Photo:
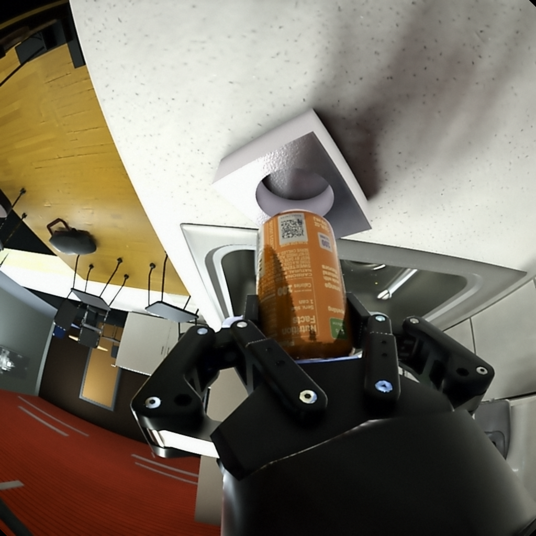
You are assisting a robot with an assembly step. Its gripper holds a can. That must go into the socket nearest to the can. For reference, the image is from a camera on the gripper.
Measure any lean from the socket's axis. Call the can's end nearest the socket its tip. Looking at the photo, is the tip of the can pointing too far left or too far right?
It's pointing too far left.
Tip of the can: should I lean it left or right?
Right.
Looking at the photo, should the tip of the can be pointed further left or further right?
It should be pointed further right.
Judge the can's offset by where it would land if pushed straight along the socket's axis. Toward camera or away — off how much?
11.9 mm away from the camera.
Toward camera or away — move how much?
11.9 mm toward the camera.
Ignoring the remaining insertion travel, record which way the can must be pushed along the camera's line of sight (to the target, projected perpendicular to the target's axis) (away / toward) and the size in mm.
Toward, 11.9 mm
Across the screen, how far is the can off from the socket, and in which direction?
1.2 mm to the right
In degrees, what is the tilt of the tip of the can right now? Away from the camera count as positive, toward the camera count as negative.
+2.4°
